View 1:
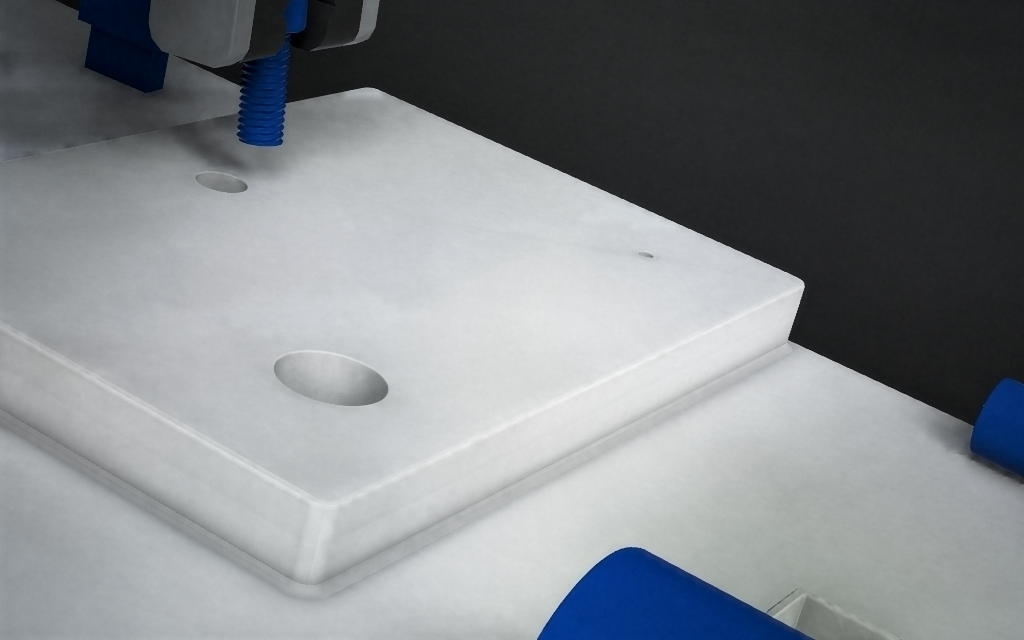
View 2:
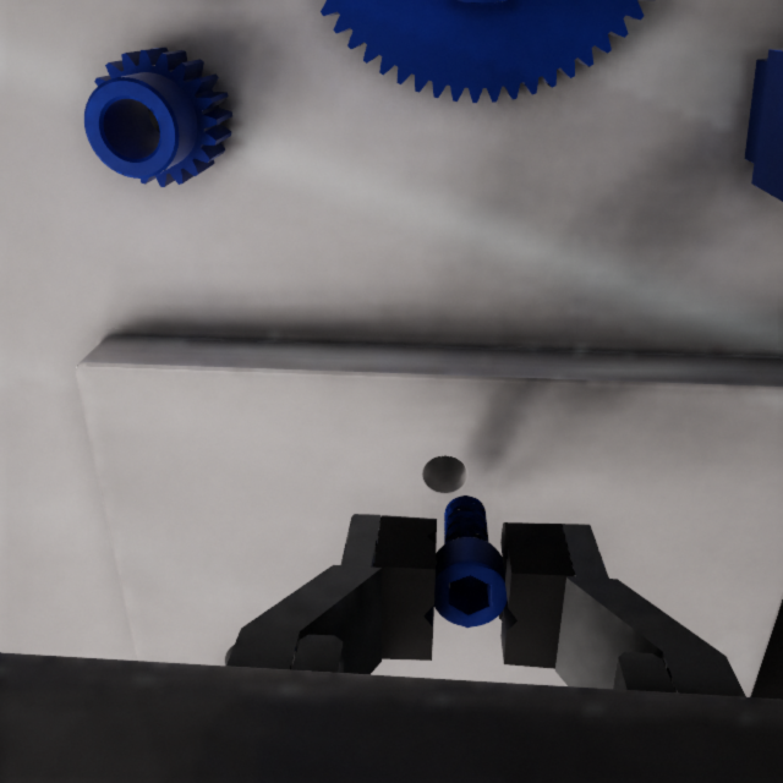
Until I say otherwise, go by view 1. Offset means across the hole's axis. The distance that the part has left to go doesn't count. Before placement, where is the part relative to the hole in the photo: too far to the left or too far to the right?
It's too far to the right.

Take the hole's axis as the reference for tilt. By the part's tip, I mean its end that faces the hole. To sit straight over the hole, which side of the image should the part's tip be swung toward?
Left

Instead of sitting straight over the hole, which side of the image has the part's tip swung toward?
Right

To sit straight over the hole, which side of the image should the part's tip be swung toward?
Left

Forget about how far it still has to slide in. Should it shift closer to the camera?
Yes

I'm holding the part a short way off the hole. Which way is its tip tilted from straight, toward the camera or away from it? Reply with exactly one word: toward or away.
toward
